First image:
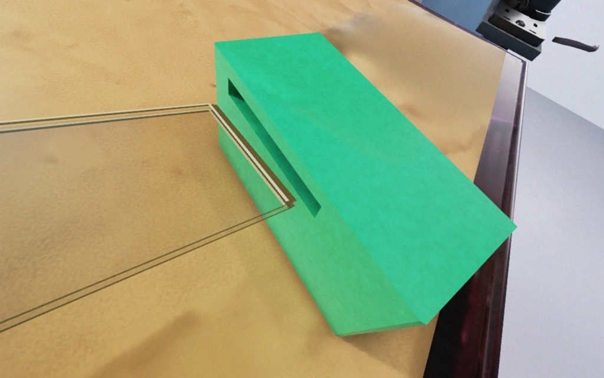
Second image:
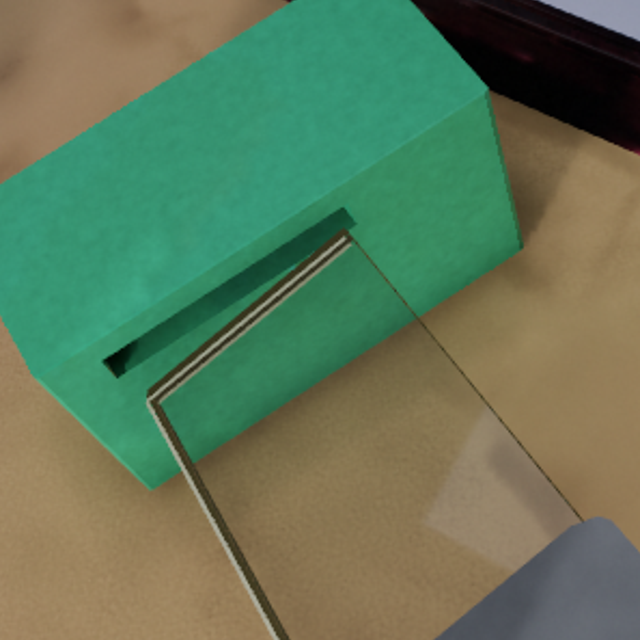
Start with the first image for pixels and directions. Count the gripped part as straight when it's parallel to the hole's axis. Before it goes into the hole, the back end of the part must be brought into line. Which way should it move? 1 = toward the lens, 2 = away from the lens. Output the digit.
2
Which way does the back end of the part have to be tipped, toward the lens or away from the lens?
Away from the lens
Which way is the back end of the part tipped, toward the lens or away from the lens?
Toward the lens
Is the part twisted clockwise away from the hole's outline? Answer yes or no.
No
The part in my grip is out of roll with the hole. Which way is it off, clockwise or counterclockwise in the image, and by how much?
Counterclockwise, by 10.6°.
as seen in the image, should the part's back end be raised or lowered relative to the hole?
it should be lowered.
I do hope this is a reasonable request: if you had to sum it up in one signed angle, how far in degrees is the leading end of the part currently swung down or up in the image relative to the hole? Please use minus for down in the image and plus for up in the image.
-4.9°
